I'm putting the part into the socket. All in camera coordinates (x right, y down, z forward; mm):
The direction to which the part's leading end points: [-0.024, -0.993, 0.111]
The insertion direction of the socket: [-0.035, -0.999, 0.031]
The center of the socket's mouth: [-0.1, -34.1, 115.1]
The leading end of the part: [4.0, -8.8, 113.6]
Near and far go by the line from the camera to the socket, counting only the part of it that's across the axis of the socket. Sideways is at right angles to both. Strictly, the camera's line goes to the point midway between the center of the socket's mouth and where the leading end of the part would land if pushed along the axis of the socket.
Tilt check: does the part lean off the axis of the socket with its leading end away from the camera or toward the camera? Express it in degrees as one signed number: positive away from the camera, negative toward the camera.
+5
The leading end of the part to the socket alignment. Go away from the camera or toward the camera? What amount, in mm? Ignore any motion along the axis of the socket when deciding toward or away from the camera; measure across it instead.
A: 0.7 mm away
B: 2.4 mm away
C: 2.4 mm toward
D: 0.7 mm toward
A
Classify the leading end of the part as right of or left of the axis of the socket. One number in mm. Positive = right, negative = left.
+3.1
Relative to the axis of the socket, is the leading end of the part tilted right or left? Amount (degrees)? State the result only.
Right, 1 degree
